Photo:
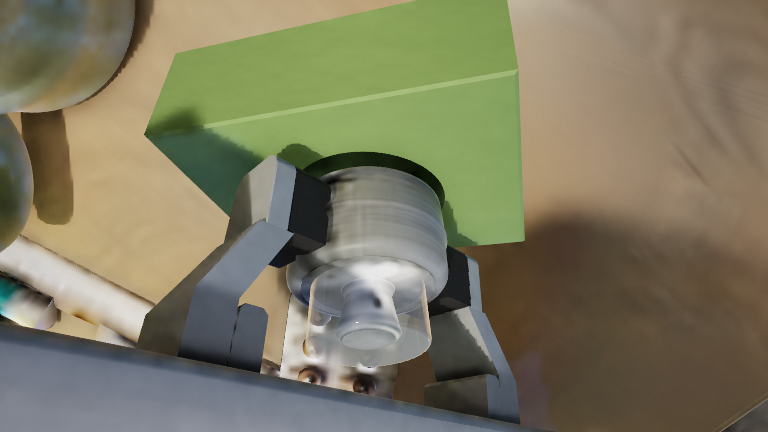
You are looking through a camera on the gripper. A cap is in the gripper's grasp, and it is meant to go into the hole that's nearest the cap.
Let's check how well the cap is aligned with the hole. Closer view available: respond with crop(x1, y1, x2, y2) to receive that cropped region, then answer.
crop(220, 122, 530, 432)
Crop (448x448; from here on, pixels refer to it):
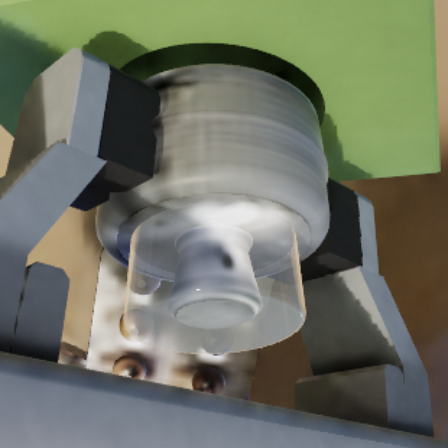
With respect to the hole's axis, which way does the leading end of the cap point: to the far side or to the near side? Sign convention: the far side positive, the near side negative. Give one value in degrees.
4
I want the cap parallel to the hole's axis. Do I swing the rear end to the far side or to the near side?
far side
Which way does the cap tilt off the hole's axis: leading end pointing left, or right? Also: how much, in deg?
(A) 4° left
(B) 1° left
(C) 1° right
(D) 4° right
A
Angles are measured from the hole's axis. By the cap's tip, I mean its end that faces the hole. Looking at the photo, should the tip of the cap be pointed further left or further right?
It should be pointed further right.
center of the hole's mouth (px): [215, 112]
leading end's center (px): [212, 131]
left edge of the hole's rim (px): [105, 105]
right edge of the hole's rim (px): [323, 119]
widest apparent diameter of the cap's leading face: 213 px
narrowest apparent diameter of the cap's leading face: 125 px
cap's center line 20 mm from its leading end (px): [214, 226]
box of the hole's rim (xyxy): [105, 43, 324, 164]
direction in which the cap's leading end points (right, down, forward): [-0.04, -0.82, 0.58]
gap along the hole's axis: 5 mm
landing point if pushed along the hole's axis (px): [213, 110]
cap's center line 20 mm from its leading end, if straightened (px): [206, 229]
